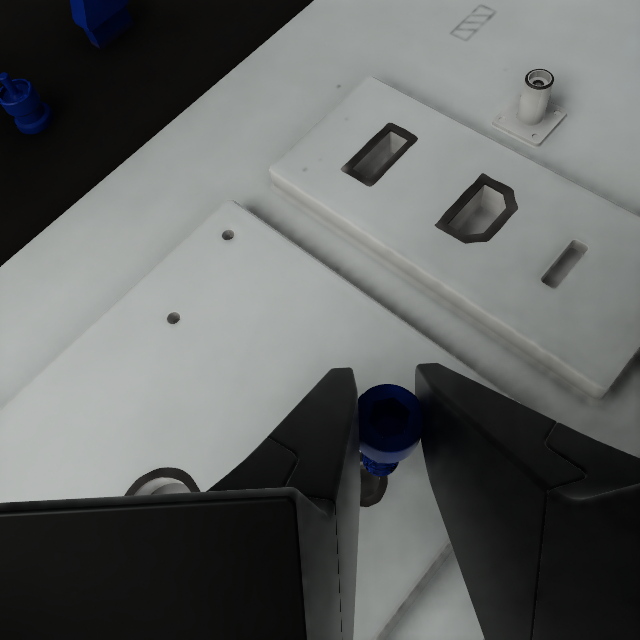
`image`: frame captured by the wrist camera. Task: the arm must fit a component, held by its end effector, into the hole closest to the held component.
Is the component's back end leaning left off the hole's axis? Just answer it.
No
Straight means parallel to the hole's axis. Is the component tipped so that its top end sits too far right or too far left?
right
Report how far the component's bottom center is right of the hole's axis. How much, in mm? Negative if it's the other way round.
5.1
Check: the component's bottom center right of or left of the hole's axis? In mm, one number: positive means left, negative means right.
-5.1
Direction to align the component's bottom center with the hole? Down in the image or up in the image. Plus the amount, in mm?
1.9 mm down
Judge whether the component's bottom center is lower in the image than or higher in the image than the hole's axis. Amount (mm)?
1.9 mm higher
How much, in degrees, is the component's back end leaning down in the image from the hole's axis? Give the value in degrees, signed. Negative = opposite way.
-1
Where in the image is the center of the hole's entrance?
[361, 479]
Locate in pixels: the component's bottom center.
[380, 457]
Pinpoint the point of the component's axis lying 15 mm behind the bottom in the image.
[384, 438]
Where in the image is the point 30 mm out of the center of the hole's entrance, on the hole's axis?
[351, 448]
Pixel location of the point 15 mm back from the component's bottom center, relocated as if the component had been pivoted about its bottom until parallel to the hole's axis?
[377, 439]
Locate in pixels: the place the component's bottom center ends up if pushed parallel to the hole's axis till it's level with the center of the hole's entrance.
[382, 470]
